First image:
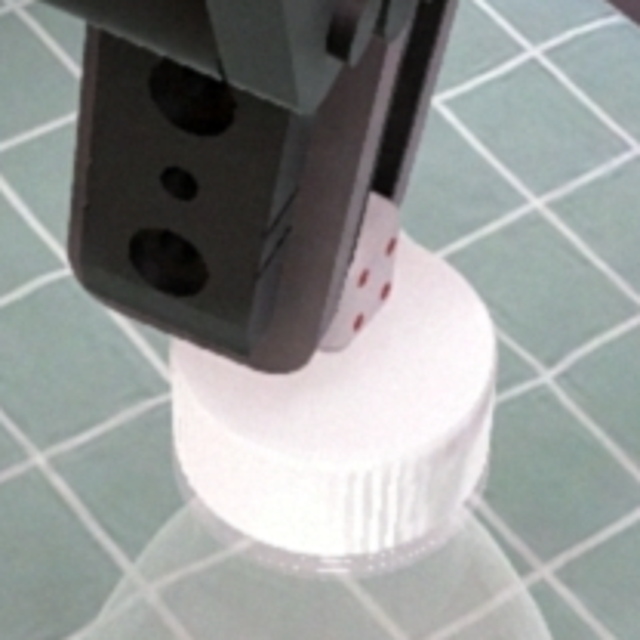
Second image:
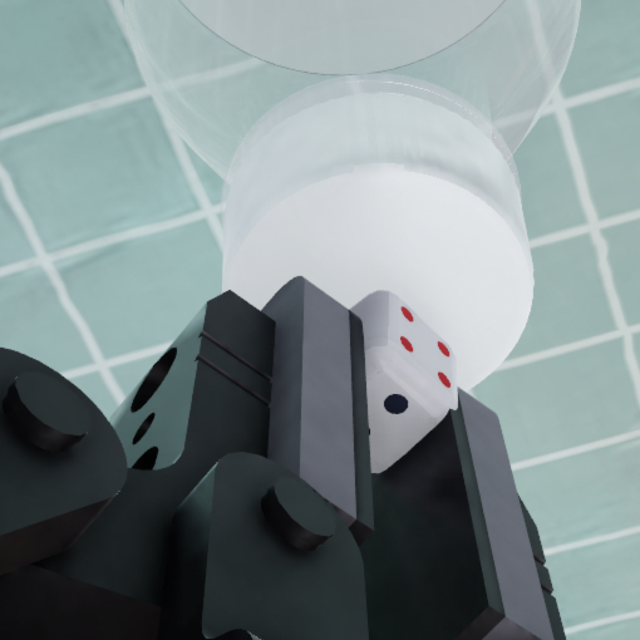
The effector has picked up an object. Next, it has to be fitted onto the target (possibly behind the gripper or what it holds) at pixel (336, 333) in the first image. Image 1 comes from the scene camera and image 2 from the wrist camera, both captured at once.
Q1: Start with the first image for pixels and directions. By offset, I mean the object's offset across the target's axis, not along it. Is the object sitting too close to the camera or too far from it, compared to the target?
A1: Too close

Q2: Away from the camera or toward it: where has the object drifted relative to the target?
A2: Toward it

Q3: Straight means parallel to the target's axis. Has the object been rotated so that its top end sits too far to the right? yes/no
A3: yes

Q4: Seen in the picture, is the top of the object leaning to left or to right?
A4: right

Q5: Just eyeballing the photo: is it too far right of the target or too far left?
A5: It's too far left.

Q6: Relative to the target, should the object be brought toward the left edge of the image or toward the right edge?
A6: It should be brought toward the right edge.

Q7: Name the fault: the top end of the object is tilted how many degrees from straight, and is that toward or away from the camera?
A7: 5 degrees away from the camera
